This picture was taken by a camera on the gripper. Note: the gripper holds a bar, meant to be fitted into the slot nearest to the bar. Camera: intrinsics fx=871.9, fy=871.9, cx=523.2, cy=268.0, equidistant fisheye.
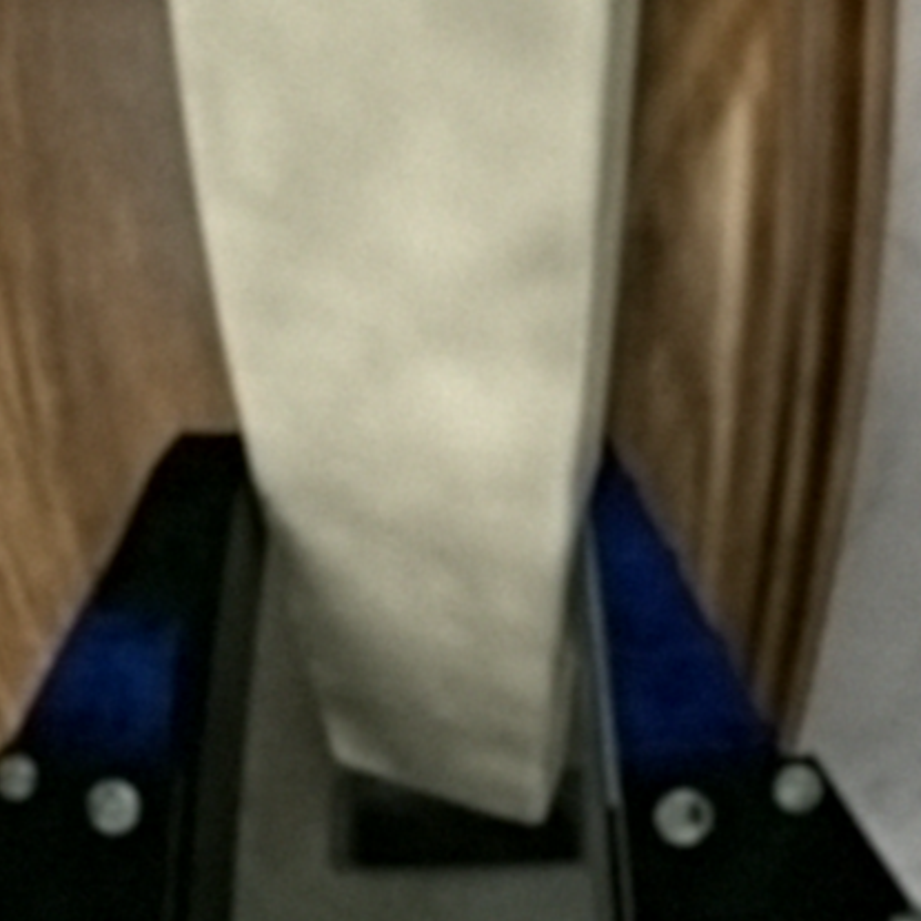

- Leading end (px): (447, 762)
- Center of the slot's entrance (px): (464, 822)
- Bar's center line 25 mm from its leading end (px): (438, 672)
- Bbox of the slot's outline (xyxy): [345, 774, 586, 865]
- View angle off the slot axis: 26.3 degrees
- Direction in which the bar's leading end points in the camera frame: [-0.02, 0.85, 0.52]
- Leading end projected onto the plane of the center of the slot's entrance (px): (450, 786)
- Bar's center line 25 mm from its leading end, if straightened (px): (436, 659)
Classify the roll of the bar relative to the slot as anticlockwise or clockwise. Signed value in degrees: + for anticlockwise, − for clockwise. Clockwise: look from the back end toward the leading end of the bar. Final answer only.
-21.6
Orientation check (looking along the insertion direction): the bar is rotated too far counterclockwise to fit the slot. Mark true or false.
False
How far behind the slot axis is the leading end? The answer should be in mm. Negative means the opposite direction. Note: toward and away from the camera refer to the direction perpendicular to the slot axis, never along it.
6.3
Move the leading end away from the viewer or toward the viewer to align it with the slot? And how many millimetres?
6.3 mm toward
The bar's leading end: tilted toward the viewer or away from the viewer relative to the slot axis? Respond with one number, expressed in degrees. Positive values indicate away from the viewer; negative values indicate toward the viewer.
4.2
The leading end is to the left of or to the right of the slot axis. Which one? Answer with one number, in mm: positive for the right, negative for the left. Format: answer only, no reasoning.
-1.3
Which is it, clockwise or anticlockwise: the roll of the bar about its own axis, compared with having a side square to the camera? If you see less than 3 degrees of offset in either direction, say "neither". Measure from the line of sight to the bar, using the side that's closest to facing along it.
Clockwise
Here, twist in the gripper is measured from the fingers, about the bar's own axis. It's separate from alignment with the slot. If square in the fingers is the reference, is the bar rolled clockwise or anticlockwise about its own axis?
Clockwise
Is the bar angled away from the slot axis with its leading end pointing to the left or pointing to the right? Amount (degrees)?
0.3 degrees left
